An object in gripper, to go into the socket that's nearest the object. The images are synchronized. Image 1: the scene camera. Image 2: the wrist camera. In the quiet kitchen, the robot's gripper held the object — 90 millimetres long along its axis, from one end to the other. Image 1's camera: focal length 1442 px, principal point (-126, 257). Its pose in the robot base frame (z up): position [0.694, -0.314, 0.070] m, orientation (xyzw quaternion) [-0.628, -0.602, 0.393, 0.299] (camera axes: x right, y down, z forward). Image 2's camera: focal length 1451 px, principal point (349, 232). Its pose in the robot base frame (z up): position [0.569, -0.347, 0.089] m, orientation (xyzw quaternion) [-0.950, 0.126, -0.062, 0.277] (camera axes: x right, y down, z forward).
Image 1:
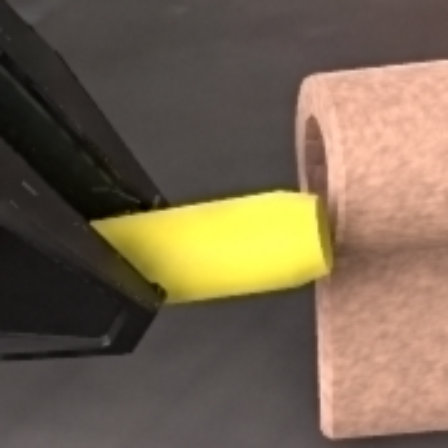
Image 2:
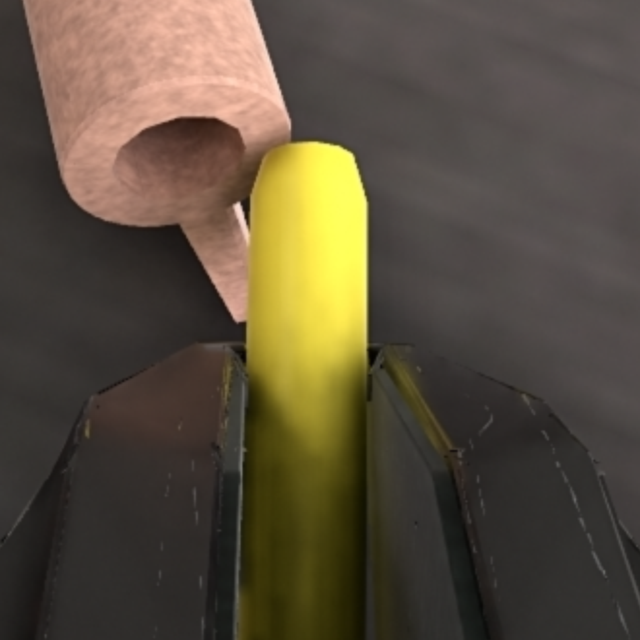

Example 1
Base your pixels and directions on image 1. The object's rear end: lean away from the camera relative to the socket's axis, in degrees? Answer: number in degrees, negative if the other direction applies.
20

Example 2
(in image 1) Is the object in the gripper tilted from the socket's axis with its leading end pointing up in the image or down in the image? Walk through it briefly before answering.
Leading end at (324, 233)
10 mm back along its center line: (207, 251)
If it were straight, that would be at (205, 245)
The difference has a component of 6.7 px down in the image
At about 11.5 px/mm, that's 6.7 / 11.5 = 0.6 mm
Its rear end leans asin(0.6 / 10) = 3° that way, so its leading end points up in the image
=> up

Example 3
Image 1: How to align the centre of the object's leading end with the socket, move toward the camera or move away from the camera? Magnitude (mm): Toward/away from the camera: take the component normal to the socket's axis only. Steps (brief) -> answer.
Image 1: leading end at (324, 233), socket at (315, 167)
Image 2: leading end at (309, 160), socket at (179, 159)
Let g be the gap along the axis, d the offset away from image 1's camera, and s the offset downward in image 1
s ≈ 5.9 mm
In image 1 it looks -0.2 mm out along the axis: 0.98 g + 0.2 d = -0.2
In image 2 it looks 9.0 mm across the axis (right is positive): -0.91 d + 0.41 s = 9.0
Solving: g = 1.3 mm, d = -7.2 mm
=> away, 7.2 mm

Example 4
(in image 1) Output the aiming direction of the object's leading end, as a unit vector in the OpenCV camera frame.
[0.89, -0.14, -0.43]

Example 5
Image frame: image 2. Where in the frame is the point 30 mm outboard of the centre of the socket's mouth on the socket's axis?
(285, 552)

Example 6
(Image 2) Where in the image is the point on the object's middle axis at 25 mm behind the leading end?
(304, 507)

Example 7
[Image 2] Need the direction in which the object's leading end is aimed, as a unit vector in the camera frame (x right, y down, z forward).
[0.00, -0.94, 0.34]

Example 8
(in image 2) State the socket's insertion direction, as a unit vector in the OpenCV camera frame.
[-0.27, -0.81, 0.51]

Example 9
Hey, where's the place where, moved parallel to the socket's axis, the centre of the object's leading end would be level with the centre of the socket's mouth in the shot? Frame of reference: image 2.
(304, 145)

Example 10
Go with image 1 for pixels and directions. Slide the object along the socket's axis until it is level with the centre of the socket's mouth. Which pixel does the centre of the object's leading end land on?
(340, 232)
